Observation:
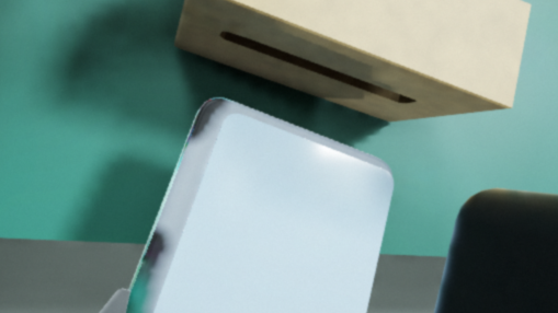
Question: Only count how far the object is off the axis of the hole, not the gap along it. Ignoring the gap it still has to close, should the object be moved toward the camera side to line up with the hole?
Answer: No

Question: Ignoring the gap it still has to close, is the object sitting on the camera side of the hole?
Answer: Yes

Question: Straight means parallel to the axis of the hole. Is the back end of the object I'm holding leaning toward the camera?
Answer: Yes.
